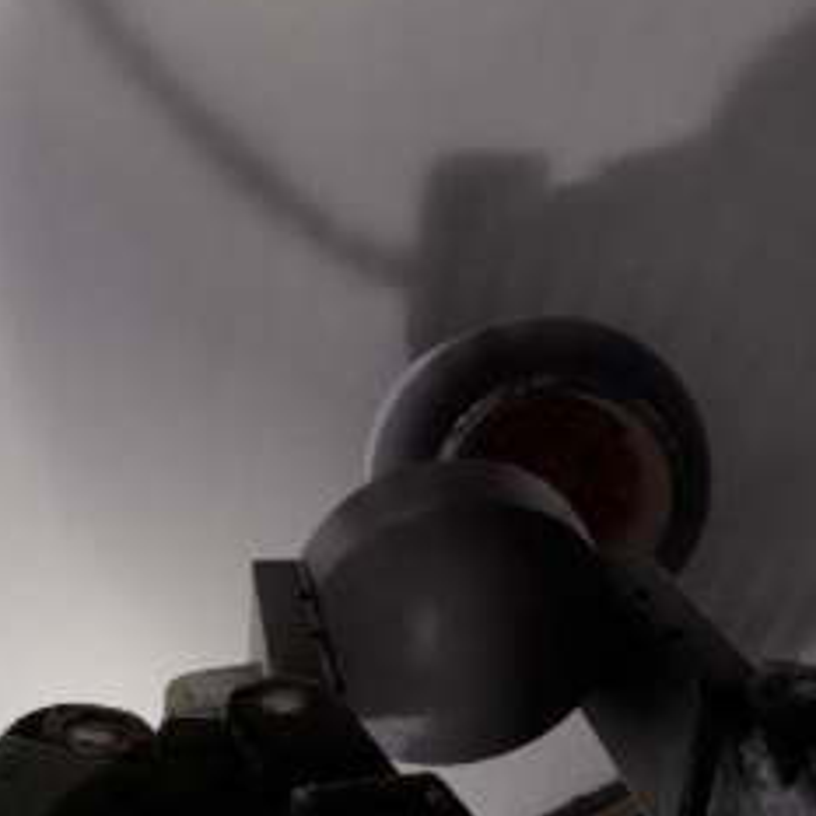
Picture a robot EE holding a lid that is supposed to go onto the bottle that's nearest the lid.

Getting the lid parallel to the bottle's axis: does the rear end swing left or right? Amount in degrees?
8° left

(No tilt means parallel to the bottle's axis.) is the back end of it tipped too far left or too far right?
right

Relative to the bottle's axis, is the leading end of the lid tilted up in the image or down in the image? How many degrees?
22° up

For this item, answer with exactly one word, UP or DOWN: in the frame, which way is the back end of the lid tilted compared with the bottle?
DOWN

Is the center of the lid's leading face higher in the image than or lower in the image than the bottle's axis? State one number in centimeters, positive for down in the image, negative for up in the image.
+1.04

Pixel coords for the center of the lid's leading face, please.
(440, 596)

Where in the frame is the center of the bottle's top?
(562, 499)

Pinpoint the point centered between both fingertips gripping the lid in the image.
(440, 627)

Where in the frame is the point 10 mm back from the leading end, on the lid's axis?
(455, 638)

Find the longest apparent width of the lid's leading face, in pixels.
311

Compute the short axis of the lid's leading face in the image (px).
254

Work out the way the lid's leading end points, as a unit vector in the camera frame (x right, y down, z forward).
[-0.01, -0.53, 0.85]

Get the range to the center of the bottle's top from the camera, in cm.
20.3 cm

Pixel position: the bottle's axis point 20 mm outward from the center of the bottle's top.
(586, 513)

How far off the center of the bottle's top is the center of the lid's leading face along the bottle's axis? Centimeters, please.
Unclear when looking along the axis: probably 1.50 to 3.60 cm. A side view would settle it.

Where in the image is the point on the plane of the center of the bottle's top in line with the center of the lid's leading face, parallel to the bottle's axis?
(427, 566)
